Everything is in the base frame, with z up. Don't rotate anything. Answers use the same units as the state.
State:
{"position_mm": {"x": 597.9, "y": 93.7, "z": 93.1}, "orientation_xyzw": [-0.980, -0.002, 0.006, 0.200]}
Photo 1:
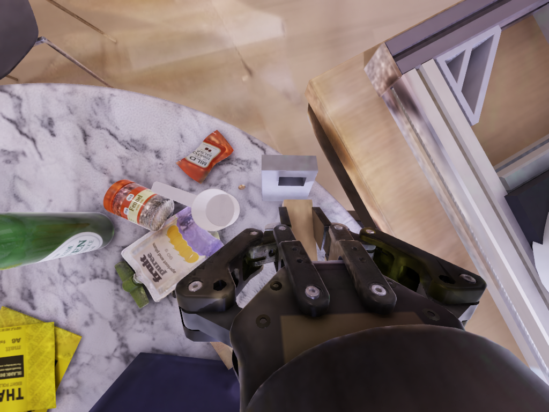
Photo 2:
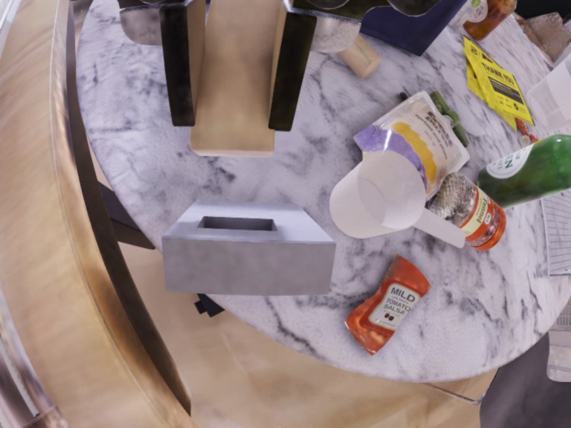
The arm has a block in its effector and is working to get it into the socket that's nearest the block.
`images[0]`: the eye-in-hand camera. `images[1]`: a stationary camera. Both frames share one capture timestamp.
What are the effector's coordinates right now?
{"x": 597.9, "y": 93.7, "z": 93.1}

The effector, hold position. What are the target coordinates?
{"x": 597.9, "y": 93.7, "z": 93.1}

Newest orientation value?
[-0.980, -0.002, 0.006, 0.200]
